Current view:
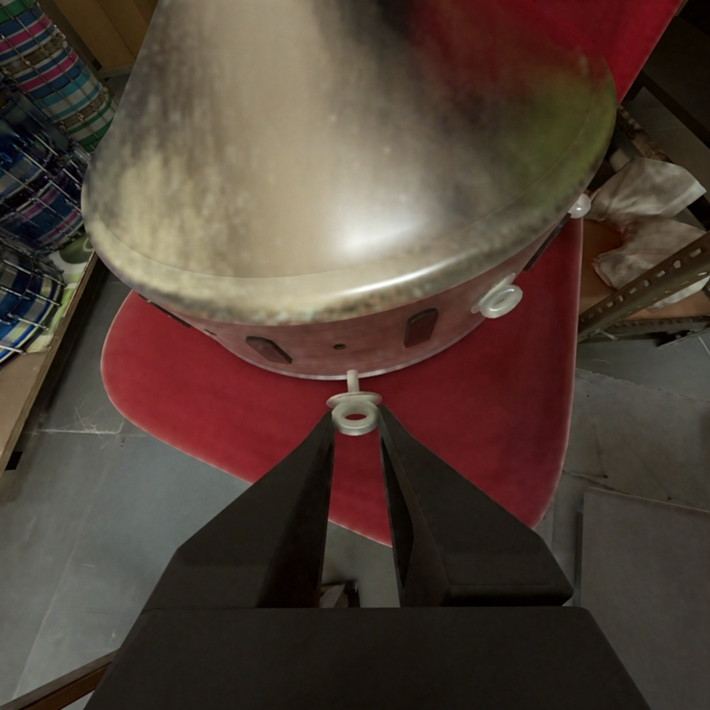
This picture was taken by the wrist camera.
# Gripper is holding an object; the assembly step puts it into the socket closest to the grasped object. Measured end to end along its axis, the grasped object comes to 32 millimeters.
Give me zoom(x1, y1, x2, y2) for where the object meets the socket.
zoom(280, 320, 390, 430)
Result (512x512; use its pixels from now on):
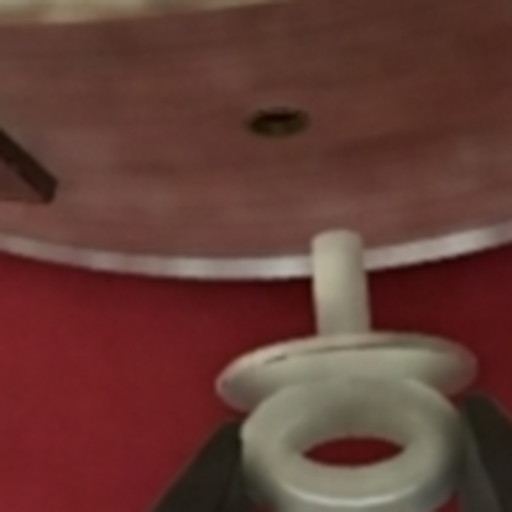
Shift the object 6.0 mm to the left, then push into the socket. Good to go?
Not yet. Swing the object's tail end 5.2° further from the camera, pivoting on its leading end. Then make that move, and guide it straight in.
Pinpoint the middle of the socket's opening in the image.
[277, 125]
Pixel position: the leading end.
[337, 240]
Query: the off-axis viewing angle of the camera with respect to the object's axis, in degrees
67.2°
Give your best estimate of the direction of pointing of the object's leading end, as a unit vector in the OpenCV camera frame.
[-0.08, -0.89, 0.45]
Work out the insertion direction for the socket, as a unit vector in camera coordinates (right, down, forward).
[-0.07, -0.93, 0.37]
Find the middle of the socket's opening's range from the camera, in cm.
12.3 cm
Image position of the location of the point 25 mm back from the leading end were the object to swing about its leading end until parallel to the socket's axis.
[353, 471]
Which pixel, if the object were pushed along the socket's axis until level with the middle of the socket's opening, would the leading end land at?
[328, 122]
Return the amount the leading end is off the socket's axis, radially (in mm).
6.0 mm
